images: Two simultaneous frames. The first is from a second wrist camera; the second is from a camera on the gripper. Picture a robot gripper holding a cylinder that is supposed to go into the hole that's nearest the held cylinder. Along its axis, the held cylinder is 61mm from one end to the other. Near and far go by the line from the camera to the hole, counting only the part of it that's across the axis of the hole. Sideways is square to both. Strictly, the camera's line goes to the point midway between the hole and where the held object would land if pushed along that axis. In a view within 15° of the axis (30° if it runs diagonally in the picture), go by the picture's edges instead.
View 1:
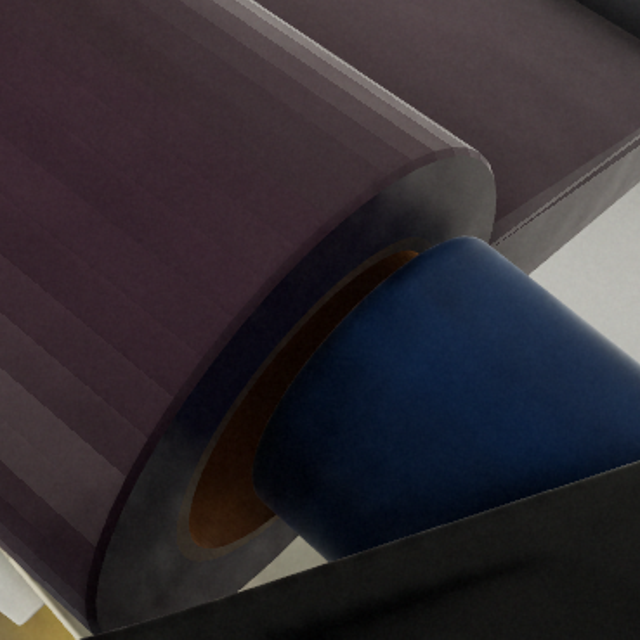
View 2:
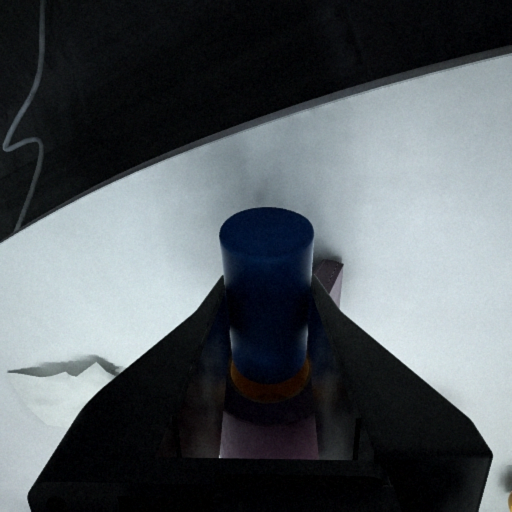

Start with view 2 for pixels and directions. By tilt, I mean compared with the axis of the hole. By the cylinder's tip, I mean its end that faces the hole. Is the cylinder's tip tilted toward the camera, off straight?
No.

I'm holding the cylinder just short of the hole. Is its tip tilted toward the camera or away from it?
Away from the camera.

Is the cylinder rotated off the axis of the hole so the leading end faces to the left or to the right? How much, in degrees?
0.9° left

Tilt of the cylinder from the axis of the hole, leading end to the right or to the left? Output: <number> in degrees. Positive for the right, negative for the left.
-0.9

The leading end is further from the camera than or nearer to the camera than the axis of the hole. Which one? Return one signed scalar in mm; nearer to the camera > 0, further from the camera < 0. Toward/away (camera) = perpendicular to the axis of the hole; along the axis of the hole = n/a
-5.5
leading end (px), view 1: x=369, y=363
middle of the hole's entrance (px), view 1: x=319, y=401
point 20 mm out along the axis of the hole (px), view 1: x=504, y=548
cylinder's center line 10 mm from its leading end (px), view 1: x=454, y=438
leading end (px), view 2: x=269, y=354
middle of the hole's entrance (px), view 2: x=269, y=366
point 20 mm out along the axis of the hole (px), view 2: x=268, y=330
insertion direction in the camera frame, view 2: [0.05, 0.83, 0.55]
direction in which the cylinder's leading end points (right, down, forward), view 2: [0.03, 0.80, 0.60]
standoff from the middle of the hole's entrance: 1.1 mm
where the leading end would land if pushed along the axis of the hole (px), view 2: x=269, y=356
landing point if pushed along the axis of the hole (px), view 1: x=360, y=356

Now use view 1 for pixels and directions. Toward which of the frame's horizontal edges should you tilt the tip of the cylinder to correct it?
Toward the bottom edge

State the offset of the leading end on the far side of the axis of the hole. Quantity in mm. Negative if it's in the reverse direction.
1.6

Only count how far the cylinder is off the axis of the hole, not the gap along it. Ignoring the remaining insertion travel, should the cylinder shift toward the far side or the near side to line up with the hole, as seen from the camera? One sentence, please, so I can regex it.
It should shift toward the near side.
